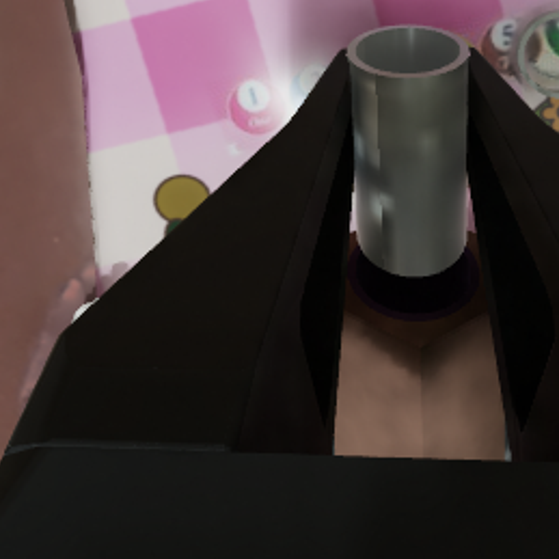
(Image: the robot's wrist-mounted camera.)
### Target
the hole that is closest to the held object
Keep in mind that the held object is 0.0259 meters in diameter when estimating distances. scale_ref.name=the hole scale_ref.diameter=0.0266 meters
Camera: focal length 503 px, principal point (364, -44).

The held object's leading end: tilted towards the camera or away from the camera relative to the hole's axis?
away
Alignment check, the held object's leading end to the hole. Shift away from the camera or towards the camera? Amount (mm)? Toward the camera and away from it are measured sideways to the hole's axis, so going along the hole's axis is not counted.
towards, 3.5 mm
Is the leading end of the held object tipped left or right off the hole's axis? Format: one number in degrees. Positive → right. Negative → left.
0
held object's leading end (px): (411, 229)
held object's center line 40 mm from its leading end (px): (408, 77)
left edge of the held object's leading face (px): (357, 228)
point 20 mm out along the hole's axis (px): (410, 186)
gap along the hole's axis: 6.9 mm
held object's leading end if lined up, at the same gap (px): (412, 239)
